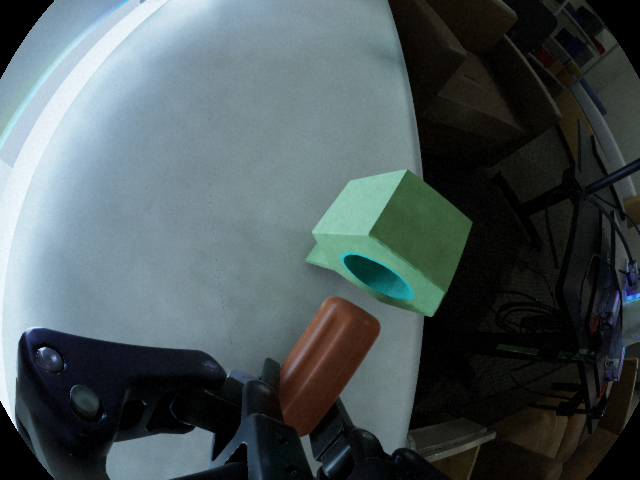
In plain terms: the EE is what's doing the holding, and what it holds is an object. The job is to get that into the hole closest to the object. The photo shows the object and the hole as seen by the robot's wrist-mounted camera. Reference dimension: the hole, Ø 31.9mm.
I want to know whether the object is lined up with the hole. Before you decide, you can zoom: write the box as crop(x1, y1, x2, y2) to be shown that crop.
crop(260, 230, 490, 460)
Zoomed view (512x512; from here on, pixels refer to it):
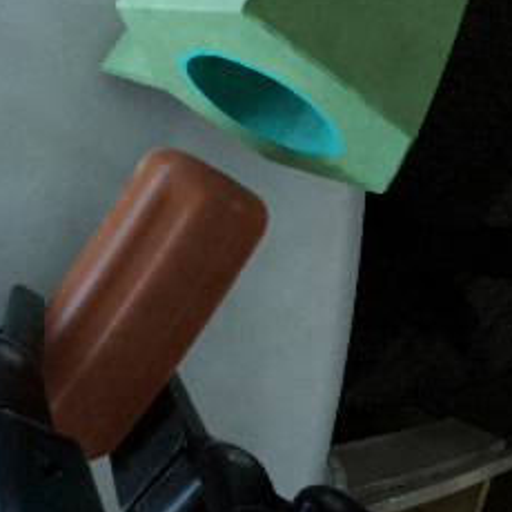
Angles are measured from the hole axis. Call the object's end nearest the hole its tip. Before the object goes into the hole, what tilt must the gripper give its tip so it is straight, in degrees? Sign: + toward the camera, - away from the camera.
-4°
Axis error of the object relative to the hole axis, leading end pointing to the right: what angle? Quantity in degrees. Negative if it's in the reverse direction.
-1
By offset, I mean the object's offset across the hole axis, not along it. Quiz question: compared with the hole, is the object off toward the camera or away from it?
Away from it
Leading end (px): [216, 174]
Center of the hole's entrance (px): [258, 107]
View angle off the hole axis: 72 degrees
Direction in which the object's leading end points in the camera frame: [0.54, -0.80, 0.25]
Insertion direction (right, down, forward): [0.55, -0.77, 0.32]
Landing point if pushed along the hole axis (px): [243, 129]
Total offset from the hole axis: 18 mm
